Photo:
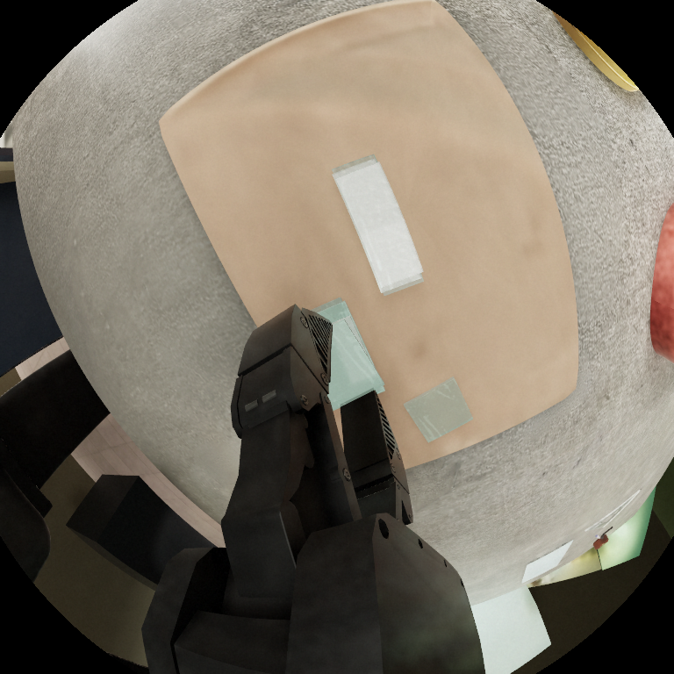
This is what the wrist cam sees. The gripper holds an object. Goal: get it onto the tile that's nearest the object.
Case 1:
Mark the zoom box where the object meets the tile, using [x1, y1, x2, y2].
[240, 270, 410, 440]
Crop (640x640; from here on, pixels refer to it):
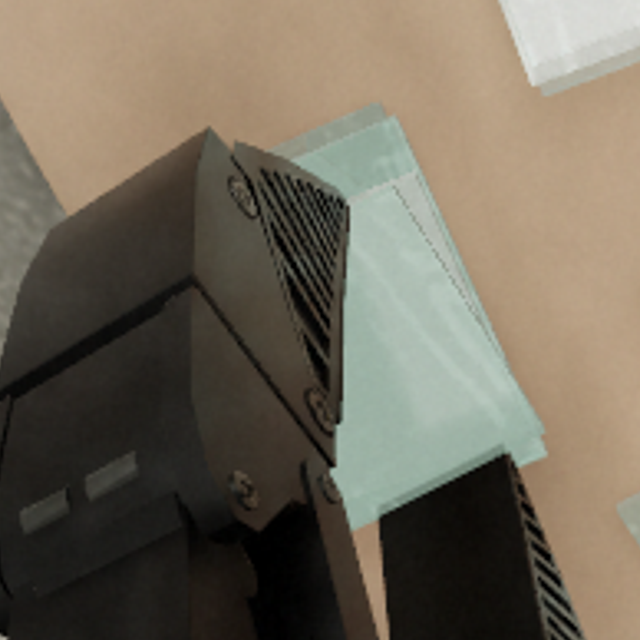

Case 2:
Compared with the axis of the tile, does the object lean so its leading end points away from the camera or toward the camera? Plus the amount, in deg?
0°

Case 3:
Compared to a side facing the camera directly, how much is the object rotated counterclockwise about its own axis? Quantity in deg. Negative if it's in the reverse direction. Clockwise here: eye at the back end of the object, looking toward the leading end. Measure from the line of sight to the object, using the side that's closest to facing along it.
30

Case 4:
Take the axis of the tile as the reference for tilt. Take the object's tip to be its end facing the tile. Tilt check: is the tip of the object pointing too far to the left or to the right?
left

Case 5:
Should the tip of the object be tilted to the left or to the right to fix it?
The tip should be tilted to the right.

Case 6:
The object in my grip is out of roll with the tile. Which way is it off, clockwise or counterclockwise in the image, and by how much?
Counterclockwise, by 7°.

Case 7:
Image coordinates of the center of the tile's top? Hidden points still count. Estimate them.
(361, 358)

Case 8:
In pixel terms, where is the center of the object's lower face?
(362, 371)

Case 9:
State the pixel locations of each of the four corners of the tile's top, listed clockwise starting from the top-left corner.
(179, 273), (416, 174), (532, 436), (314, 512)

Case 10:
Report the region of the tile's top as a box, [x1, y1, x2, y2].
[179, 174, 532, 512]

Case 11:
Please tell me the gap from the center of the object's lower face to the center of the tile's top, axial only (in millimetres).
4.4 mm

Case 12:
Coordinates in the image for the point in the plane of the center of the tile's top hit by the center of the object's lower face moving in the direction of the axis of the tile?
(363, 359)

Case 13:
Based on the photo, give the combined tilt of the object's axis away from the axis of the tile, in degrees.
3°
